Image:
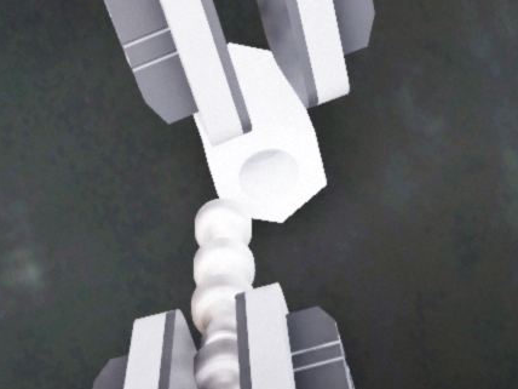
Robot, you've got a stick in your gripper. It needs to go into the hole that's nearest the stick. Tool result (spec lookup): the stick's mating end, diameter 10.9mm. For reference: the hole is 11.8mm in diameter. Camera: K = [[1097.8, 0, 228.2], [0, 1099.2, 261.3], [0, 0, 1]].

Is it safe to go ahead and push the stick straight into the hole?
No. Swing the stick's rear end 5 degrees to the right and 11 degrees further from the camera, pivoting on its leading end. Move the stick 10.9 mm to the right and 5.9 mm nearer to the camera. Then guide it straight in.
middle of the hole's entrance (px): (268, 175)
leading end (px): (223, 222)
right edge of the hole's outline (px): (298, 166)
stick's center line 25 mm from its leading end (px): (224, 287)
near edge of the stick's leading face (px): (216, 197)
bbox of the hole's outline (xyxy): [238, 148, 299, 200]
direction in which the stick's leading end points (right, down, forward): [-0.01, -0.48, 0.88]
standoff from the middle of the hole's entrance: 2.8 mm
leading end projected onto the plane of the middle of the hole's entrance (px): (221, 214)
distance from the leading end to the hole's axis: 12.4 mm
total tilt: 12 degrees
